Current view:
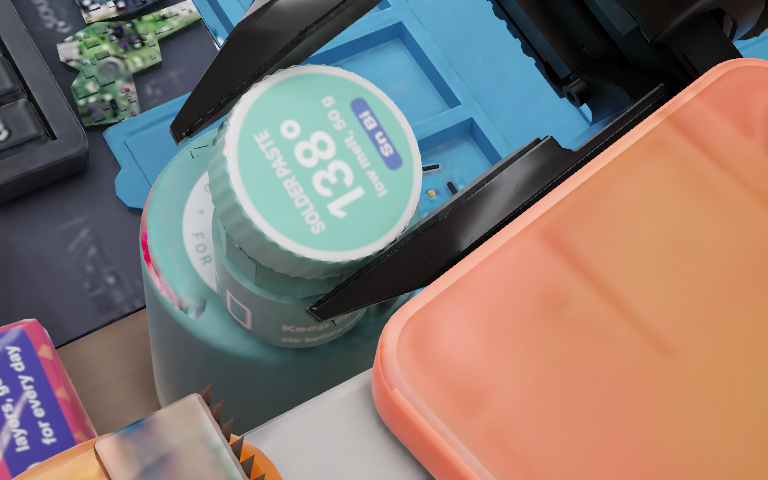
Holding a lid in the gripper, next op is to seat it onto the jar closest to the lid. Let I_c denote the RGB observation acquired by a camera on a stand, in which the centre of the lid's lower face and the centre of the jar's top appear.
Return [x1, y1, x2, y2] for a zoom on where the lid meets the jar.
[100, 0, 470, 370]
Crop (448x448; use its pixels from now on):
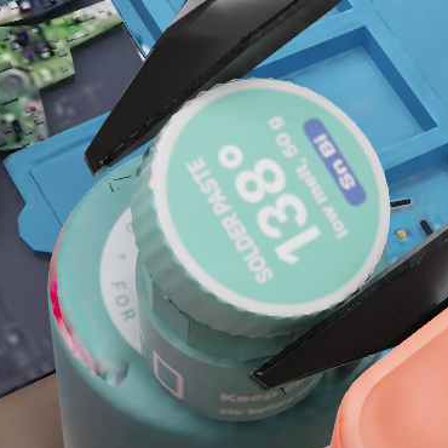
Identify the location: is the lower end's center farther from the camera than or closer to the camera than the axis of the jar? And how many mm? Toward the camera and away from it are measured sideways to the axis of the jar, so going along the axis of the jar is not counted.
0.2 mm closer
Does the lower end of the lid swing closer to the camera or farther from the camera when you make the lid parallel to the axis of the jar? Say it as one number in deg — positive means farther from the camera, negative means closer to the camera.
-13
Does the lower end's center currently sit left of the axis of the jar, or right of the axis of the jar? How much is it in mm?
0.3 mm right
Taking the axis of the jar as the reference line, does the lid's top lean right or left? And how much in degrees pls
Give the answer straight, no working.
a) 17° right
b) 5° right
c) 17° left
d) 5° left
a
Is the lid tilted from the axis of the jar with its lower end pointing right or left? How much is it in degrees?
17° left
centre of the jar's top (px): (244, 245)
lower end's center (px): (249, 218)
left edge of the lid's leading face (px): (129, 195)
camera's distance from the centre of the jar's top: 26.5 cm
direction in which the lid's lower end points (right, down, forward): [-0.37, 0.25, 0.89]
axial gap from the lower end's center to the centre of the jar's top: 8.5 mm
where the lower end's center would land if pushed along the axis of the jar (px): (246, 247)
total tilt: 21°
